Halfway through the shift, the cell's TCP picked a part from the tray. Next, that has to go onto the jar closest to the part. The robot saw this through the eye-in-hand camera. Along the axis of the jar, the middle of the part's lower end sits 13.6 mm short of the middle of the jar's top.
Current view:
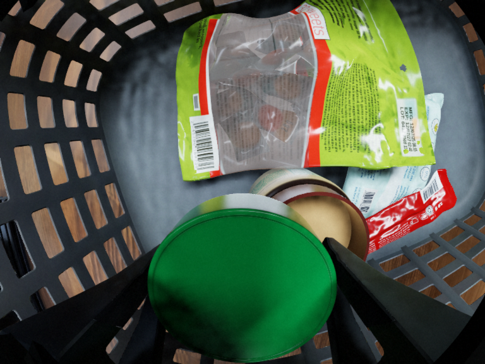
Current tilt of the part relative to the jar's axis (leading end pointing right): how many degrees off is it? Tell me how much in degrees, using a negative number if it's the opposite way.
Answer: 0
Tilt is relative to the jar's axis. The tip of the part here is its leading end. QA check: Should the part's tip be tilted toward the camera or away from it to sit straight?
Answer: The tip should be tilted 2° toward the camera.
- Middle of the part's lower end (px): (242, 272)
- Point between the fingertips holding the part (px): (243, 253)
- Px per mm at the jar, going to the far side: 1.8
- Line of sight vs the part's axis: 30°
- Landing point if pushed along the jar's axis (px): (243, 257)
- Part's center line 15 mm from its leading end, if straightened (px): (242, 294)
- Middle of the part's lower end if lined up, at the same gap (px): (321, 267)
